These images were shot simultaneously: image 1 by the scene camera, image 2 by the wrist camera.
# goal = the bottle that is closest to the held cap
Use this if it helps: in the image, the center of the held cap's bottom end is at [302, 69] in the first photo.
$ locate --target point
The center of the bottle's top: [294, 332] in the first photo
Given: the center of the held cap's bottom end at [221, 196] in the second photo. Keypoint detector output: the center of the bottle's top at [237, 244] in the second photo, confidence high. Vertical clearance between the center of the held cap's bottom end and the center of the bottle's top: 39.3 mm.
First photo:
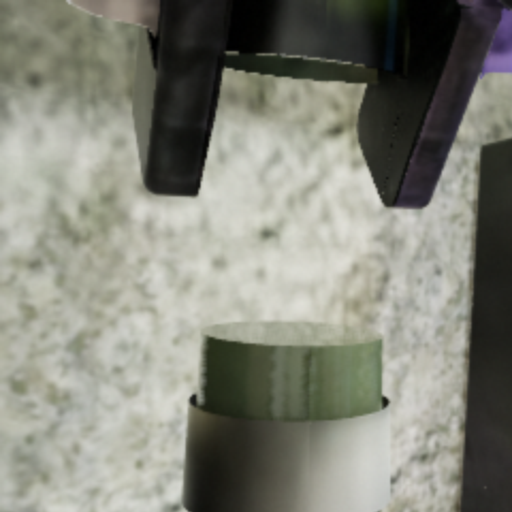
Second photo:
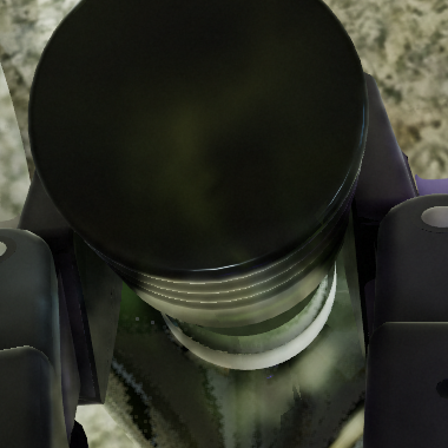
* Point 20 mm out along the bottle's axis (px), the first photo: [298, 202]
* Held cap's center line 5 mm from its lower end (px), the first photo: [303, 34]
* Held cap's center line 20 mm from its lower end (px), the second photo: [209, 154]
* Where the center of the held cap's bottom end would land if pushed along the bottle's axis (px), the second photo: [235, 258]
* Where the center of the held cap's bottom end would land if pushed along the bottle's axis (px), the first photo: [294, 334]

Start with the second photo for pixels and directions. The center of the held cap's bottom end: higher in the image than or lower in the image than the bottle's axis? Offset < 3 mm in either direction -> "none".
none

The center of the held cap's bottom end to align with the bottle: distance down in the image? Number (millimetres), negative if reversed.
-2.1

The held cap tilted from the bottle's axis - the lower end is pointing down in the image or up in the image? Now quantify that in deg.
Up, 1.3 degrees

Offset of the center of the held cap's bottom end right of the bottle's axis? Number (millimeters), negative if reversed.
-0.4

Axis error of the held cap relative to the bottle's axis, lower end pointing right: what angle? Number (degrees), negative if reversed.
0.6
